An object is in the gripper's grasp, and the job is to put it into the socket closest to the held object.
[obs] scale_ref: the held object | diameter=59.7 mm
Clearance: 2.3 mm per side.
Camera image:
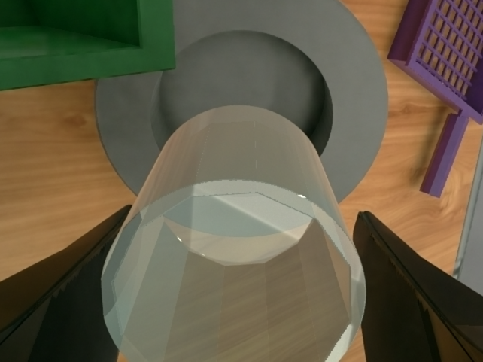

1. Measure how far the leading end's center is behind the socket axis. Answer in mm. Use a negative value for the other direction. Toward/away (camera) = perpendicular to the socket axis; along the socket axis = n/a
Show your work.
Leading end at (239, 187), socket at (242, 120)
Gap along the axis ≈ 11.4 mm
Pushed straight in, it lands at (239, 171)
Its miss has a component of 50.8 px away from the viewer
Scale that way ≈ 2.45 px/mm
Offset = 50.8 / 2.45 = 20.7 mm
=> 20.7
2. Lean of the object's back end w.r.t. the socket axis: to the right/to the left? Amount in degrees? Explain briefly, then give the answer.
Leading end at (239, 187)
50 mm back along its center line: (235, 264)
If it were straight, that would be at (236, 290)
The difference has a component of 1.5 px to the left
At about 3.87 px/mm, that's 1.5 / 3.87 = 0.4 mm
Its back end leans asin(0.4 / 50) = 0° that way
=> 0 degrees
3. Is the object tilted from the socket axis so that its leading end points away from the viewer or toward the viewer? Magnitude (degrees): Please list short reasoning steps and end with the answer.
Leading end at (239, 187)
50 mm back along its center line: (235, 264)
If it were straight, that would be at (236, 290)
The difference has a component of 23.8 px toward the viewer
At about 2.96 px/mm, that's 23.8 / 2.96 = 8.0 mm
Its back end leans asin(8.0 / 50) = 9° that way, so its leading end points away from the viewer
=> away, 9 degrees
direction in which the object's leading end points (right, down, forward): [-0.02, -0.31, 0.95]
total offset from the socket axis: 20.7 mm
